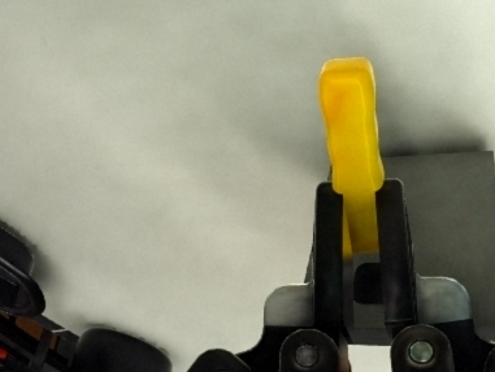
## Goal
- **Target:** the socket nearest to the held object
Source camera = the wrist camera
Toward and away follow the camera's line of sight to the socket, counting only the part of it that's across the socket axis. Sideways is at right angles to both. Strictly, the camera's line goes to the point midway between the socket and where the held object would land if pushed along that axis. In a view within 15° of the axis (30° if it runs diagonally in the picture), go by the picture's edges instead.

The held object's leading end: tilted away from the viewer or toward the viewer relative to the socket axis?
Toward

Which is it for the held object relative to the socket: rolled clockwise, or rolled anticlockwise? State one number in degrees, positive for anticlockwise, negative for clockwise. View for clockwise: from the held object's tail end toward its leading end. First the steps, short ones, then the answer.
Across its leading end, its midline runs from [348, 243] to [386, 241]
Matched to the socket, that would run from [348, 241] to [385, 243]
So it's rolled about 8° anticlockwise
Final answer: +8

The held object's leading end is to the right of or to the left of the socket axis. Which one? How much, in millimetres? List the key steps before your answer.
Leading end at [367, 242], socket at [376, 282]
Gap along the axis ≈ 25.1 mm
Pushed straight in, it lands at [383, 283]
Its miss has a component of 6.3 px to the right
Scale that way ≈ 3.01 px/mm
Offset = 6.3 / 3.01 = 2.1 mm
Final answer: Right, 2.1 mm

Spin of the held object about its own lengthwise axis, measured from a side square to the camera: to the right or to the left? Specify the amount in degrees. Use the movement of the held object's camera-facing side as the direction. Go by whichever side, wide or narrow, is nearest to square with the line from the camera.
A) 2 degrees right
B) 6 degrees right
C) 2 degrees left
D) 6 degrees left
D
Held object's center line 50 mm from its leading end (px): [346, 77]
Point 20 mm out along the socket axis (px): [363, 251]
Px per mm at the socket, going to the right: 3.0
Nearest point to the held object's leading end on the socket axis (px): [359, 242]
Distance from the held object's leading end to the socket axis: 2.4 mm
